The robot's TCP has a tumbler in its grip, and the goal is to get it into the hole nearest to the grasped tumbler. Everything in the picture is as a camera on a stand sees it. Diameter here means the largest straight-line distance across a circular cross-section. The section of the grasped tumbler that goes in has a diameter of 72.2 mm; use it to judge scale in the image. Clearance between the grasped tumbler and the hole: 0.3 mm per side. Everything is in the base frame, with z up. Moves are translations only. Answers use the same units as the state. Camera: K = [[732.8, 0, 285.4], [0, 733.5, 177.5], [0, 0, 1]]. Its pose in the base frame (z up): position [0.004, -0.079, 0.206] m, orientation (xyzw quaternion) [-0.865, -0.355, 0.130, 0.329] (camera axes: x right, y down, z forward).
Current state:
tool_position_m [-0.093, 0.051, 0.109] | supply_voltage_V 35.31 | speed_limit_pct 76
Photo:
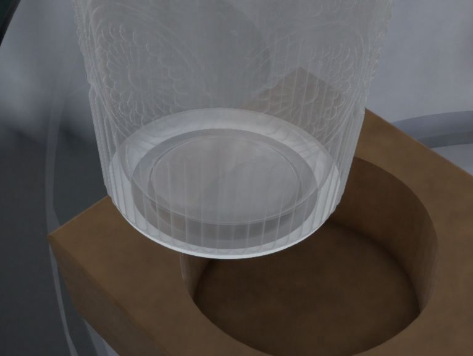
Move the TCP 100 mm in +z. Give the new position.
[-0.093, 0.051, 0.209]
